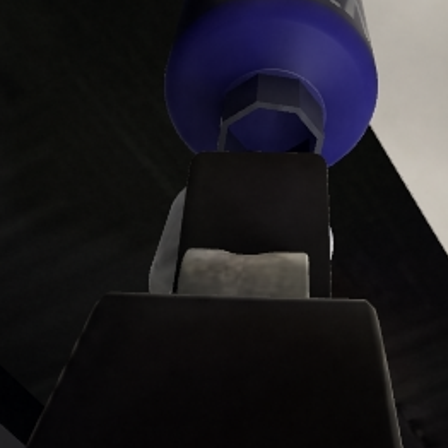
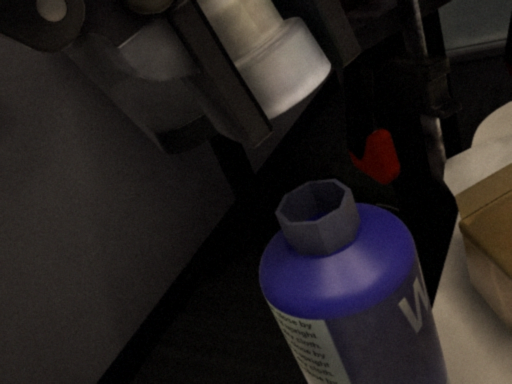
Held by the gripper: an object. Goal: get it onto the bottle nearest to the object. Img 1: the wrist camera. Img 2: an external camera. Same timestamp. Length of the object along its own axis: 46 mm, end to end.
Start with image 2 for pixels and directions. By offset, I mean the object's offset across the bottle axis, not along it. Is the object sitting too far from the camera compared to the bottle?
Yes

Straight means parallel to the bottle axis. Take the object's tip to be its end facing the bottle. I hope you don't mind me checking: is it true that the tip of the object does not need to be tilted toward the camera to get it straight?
Yes

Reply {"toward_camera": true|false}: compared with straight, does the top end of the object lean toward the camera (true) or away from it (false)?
{"toward_camera": false}

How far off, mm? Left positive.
-3.1 mm

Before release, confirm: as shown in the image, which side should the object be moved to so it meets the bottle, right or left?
Left

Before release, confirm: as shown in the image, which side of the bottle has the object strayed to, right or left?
Right

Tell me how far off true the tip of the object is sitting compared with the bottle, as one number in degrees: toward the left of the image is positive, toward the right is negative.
-13°

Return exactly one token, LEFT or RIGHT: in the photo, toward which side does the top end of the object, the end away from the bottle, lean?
LEFT

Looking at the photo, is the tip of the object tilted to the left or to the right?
To the right.
